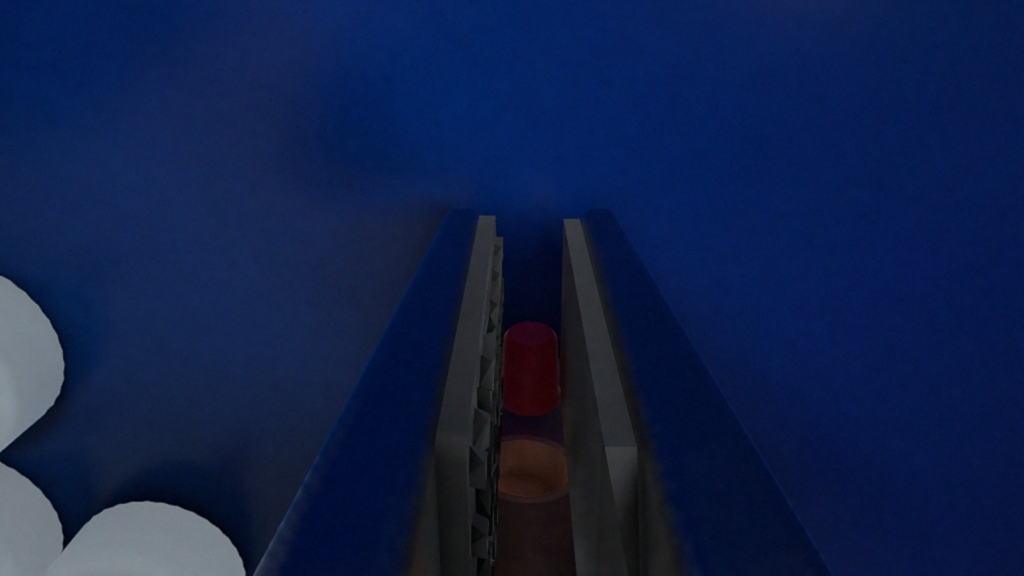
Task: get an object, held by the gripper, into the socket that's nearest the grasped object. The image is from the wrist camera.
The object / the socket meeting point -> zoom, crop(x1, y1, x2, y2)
crop(380, 320, 620, 560)
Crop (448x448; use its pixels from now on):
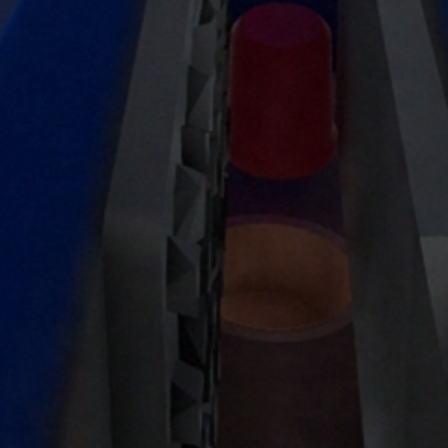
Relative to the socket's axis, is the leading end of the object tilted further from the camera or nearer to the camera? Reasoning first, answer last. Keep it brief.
Leading end at (279, 144)
10 mm back along its center line: (281, 24)
If it were straight, that would be at (289, 19)
The difference has a component of 5.2 px nearer to the camera
At about 6.38 px/mm, that's 5.2 / 6.38 = 0.8 mm
Its tail end leans asin(0.8 / 10) = 5° that way, so its leading end points further from the camera
=> further
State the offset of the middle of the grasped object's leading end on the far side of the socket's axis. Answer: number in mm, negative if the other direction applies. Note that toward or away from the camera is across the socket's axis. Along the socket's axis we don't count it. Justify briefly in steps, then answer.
Leading end at (279, 144), socket at (270, 273)
Gap along the axis ≈ 5.4 mm
Pushed straight in, it lands at (274, 207)
Its miss has a component of 65.8 px further from the camera
Scale that way ≈ 8.37 px/mm
Offset = 65.8 / 8.37 = 7.9 mm
=> 7.9
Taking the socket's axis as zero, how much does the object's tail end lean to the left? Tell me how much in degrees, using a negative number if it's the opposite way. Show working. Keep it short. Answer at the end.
Leading end at (279, 144)
10 mm back along its center line: (281, 24)
If it were straight, that would be at (289, 19)
The difference has a component of 8.4 px to the left
At about 14.55 px/mm, that's 8.4 / 14.55 = 0.6 mm
Its tail end leans asin(0.6 / 10) = 3° that way, so its leading end points to the right
=> 3
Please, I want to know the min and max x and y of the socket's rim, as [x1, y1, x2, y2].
[185, 223, 355, 329]
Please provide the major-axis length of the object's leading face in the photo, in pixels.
115 px
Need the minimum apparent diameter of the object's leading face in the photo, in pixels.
68 px
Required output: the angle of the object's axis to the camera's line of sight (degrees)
54°
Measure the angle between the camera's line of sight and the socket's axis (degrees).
53°
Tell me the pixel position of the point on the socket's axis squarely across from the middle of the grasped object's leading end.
(276, 206)
